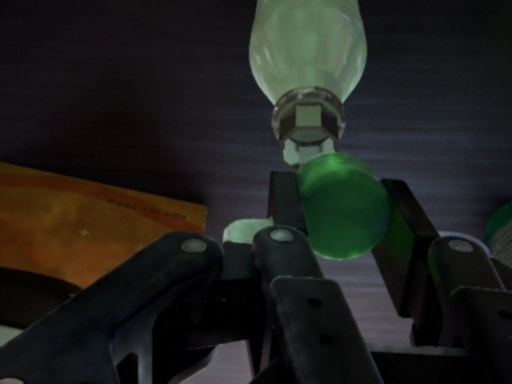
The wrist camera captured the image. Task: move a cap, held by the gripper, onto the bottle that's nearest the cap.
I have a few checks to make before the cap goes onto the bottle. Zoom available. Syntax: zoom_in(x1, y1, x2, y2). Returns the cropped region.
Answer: zoom_in(190, 40, 450, 300)
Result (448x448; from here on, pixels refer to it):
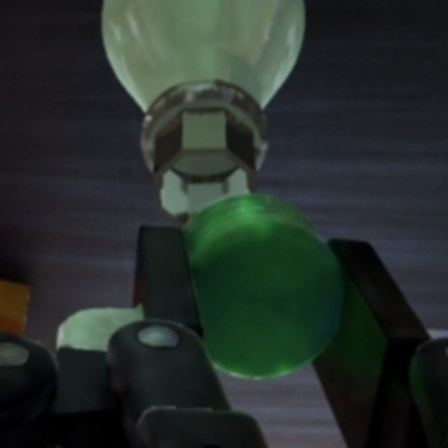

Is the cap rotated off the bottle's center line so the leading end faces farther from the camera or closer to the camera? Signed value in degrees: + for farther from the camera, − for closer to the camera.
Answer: 20

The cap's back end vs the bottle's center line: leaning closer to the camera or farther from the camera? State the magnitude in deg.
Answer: closer, 20°

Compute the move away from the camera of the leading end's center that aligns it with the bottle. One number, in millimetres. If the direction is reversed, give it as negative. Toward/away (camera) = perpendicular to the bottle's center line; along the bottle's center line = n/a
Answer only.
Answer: 2.6

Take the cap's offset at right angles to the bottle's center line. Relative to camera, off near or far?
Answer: Near

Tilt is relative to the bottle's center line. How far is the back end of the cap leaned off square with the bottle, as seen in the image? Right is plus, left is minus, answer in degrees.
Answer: 8°

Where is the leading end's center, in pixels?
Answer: (244, 265)

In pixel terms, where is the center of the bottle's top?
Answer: (204, 191)

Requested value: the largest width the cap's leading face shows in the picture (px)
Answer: 154 px

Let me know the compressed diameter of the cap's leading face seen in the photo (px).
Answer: 141 px

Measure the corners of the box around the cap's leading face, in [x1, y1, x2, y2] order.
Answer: [168, 192, 319, 336]

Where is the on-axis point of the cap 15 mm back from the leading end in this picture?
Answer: (260, 297)

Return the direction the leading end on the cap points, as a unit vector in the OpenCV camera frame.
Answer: [-0.05, -0.32, 0.95]

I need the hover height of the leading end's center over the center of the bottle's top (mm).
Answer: 25.9 mm

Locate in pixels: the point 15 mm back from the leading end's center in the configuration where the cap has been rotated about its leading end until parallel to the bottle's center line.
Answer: (247, 326)

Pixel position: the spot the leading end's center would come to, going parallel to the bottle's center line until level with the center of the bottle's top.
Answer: (238, 178)
